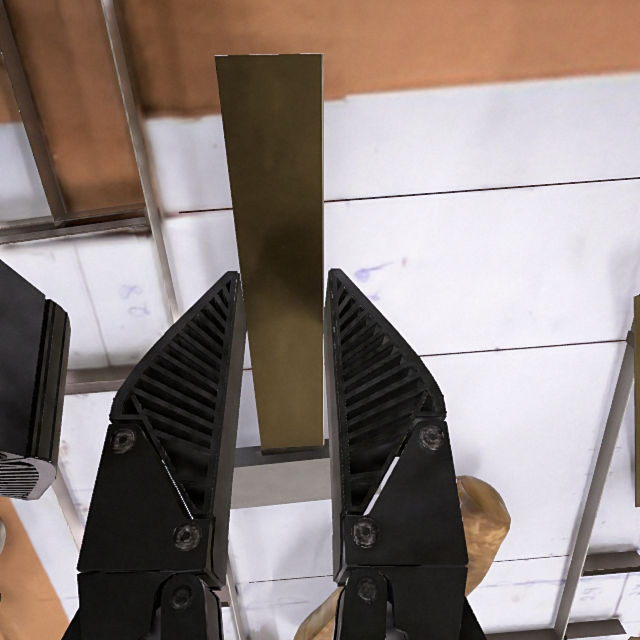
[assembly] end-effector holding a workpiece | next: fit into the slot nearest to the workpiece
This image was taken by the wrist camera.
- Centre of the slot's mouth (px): (293, 450)
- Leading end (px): (292, 446)
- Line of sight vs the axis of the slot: 25 degrees
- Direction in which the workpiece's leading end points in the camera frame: [0.01, 0.80, 0.60]
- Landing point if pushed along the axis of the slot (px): (293, 449)
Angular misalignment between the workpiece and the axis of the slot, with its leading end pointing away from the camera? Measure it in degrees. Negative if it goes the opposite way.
-13
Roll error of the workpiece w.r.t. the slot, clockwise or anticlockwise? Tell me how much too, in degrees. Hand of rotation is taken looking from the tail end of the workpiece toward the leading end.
0 degrees
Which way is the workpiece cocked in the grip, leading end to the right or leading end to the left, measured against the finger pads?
Right
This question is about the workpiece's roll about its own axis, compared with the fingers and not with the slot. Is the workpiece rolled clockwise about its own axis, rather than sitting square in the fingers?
No
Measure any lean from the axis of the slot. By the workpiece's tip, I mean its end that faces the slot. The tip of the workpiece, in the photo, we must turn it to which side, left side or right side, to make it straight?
right
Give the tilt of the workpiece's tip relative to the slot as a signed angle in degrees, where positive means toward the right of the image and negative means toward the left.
-7°
